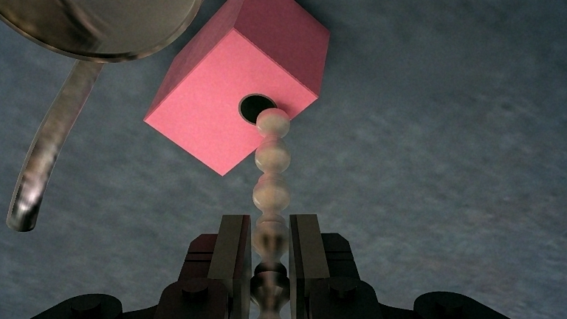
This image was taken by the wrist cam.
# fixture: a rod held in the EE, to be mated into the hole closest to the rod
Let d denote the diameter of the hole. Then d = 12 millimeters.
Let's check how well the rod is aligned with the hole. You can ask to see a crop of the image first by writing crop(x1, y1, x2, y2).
crop(180, 80, 350, 250)
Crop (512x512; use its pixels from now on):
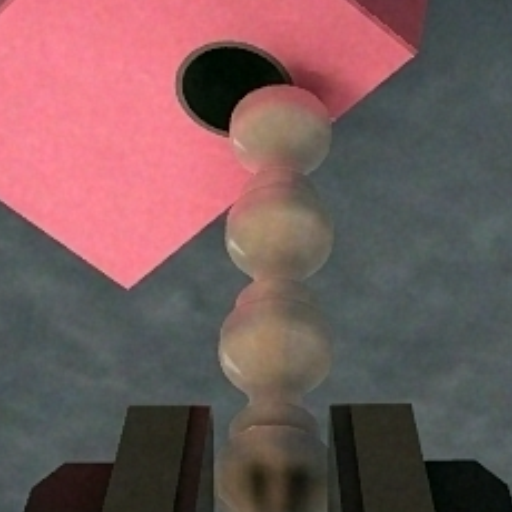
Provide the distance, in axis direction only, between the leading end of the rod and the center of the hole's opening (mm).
3.6
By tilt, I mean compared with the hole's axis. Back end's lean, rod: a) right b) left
a
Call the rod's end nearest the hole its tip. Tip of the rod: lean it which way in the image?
Right
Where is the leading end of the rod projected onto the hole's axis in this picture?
(229, 110)
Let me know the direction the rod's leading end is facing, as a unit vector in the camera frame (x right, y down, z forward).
[0.00, -0.69, 0.72]
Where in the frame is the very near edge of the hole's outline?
(245, 49)
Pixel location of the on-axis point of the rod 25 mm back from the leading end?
(277, 281)
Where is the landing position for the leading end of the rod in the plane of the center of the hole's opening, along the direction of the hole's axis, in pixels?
(286, 99)
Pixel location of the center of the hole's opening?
(234, 91)
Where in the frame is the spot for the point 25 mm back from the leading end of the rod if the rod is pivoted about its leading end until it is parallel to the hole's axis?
(240, 274)
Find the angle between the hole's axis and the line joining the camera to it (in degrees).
39
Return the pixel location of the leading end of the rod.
(280, 119)
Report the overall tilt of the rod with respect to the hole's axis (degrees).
8
